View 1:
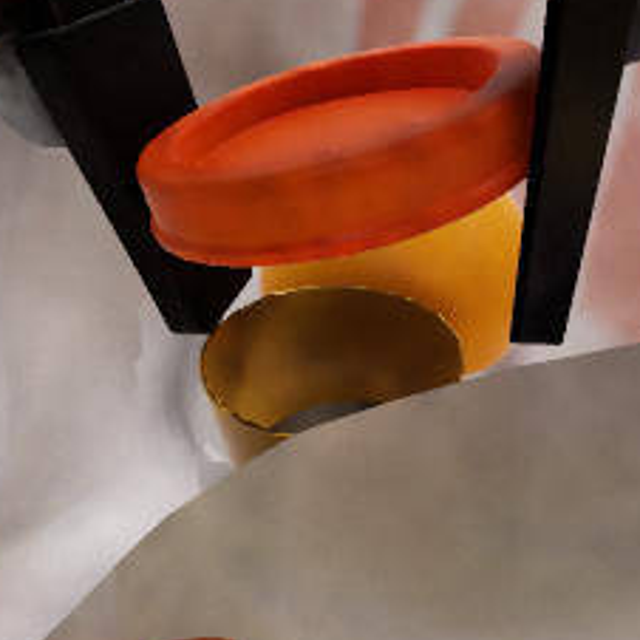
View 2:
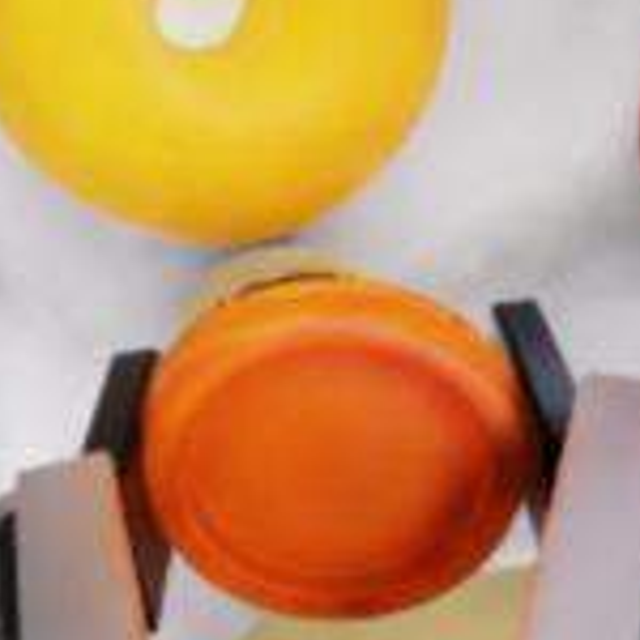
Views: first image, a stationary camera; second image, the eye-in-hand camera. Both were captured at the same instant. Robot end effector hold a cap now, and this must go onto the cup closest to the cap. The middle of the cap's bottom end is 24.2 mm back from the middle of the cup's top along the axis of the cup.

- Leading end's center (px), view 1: (338, 172)
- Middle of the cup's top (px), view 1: (331, 348)
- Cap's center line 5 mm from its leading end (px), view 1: (330, 126)
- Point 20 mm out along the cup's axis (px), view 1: (323, 219)
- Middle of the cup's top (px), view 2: (310, 399)
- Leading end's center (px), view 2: (336, 445)
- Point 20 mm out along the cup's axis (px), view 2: (330, 460)
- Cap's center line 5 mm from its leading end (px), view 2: (336, 466)
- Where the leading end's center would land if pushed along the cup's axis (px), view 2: (311, 372)
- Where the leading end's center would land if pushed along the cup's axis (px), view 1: (344, 334)
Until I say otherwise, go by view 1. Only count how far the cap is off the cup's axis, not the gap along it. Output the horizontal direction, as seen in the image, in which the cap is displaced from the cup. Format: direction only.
right
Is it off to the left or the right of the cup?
right
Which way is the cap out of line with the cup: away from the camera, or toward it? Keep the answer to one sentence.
It is out of line away from the camera.
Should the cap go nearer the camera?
Yes
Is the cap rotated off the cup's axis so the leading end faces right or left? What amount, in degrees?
10 degrees right
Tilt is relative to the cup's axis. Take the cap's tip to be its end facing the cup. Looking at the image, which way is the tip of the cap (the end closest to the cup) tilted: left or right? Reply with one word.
right
